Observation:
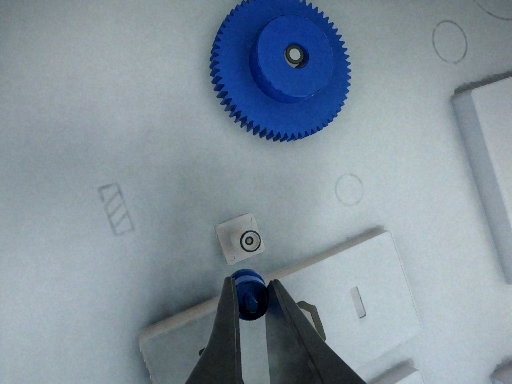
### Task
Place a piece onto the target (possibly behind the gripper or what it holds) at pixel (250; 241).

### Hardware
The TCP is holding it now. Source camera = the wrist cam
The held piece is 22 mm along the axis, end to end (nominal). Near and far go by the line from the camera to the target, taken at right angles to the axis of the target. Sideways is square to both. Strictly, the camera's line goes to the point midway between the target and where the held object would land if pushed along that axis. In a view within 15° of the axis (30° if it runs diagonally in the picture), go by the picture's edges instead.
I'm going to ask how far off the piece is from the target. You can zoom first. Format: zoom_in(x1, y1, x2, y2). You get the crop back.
zoom_in(140, 174, 350, 384)
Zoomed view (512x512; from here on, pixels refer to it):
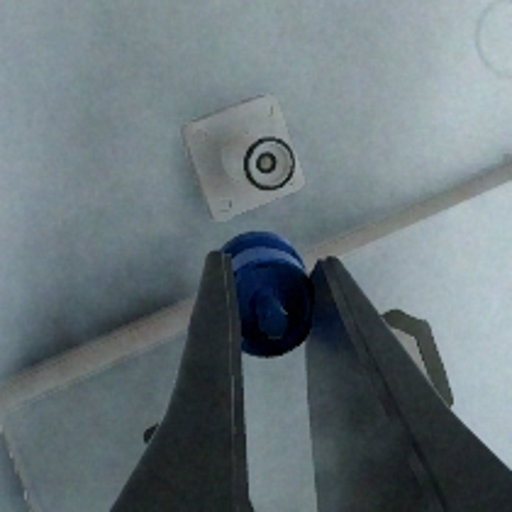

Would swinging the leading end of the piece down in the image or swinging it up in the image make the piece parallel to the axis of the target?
down

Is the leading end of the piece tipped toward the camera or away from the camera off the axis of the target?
away

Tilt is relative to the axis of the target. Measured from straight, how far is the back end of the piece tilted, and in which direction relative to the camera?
7.4°, toward the camera
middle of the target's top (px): (270,163)
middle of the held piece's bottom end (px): (256,279)
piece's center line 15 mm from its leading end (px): (268,308)
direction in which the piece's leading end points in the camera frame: [-0.13, 0.00, 0.99]
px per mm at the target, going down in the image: 6.4
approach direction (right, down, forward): [-0.30, 0.05, 0.95]
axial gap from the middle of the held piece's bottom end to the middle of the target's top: 3.8 mm
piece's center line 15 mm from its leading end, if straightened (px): (287,301)
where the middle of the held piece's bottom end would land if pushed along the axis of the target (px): (250,274)
